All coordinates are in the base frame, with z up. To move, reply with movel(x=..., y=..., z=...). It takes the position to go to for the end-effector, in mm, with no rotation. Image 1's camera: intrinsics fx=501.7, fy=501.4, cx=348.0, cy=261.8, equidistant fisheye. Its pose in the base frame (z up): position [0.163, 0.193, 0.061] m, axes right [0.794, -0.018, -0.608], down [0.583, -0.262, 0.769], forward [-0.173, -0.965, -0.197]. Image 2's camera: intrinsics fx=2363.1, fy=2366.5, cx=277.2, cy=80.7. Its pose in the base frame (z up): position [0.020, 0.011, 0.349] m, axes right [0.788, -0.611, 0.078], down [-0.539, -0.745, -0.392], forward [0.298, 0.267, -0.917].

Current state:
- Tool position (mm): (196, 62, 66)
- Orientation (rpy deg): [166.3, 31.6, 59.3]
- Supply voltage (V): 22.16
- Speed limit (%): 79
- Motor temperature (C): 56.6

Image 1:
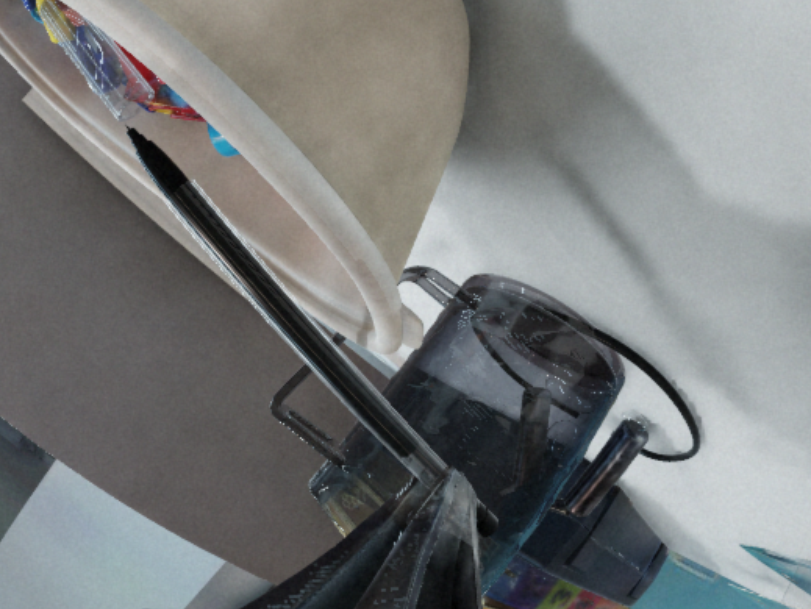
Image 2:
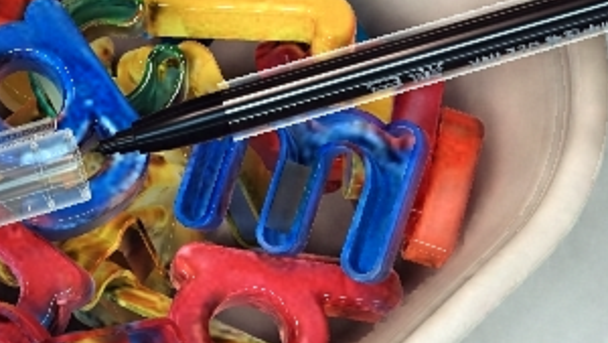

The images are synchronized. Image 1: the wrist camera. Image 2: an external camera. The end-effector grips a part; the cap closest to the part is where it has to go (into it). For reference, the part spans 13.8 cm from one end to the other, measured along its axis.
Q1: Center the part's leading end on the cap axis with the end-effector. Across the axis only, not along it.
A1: movel(x=197, y=62, z=62)

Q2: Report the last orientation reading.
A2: [166.3, 31.6, 59.3]
